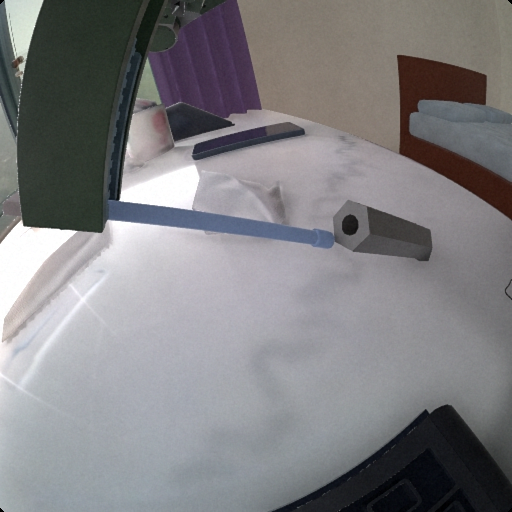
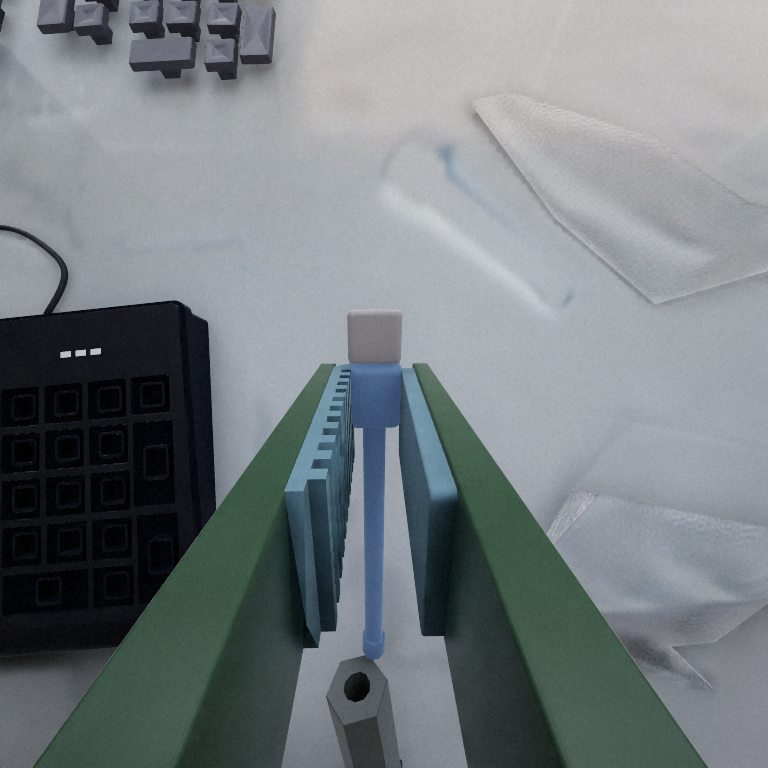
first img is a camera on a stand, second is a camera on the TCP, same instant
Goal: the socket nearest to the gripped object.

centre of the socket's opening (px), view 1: [350, 224]
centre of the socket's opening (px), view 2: [357, 686]
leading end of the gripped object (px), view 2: [373, 649]
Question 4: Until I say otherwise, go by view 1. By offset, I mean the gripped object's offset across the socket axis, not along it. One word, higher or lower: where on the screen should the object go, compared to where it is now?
higher
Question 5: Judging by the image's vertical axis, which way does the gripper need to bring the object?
Up
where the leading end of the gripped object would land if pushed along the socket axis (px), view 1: [330, 240]
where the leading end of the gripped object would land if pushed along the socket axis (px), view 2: [374, 651]
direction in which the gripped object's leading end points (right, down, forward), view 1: [0.90, 0.11, 0.41]
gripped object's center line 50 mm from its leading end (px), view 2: [371, 535]
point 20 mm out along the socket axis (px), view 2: [348, 645]
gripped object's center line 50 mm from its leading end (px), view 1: [197, 217]
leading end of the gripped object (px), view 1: [329, 240]
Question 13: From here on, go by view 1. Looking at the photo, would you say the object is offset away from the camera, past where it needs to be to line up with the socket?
Yes
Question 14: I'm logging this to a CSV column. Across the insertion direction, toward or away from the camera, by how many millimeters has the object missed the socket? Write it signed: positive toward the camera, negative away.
-8.4
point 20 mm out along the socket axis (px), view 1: [308, 216]
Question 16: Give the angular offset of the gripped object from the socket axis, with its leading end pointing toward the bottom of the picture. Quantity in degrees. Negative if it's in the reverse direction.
+2
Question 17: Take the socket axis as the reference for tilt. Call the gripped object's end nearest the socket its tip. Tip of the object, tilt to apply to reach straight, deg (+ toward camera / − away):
-5°
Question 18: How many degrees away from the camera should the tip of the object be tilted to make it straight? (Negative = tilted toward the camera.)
5°
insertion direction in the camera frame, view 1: [0.87, 0.05, 0.48]
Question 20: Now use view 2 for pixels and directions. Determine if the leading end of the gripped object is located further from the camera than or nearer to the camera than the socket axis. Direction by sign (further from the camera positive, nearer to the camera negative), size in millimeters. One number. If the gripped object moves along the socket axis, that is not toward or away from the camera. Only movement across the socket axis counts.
+8.0
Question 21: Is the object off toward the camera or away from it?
away
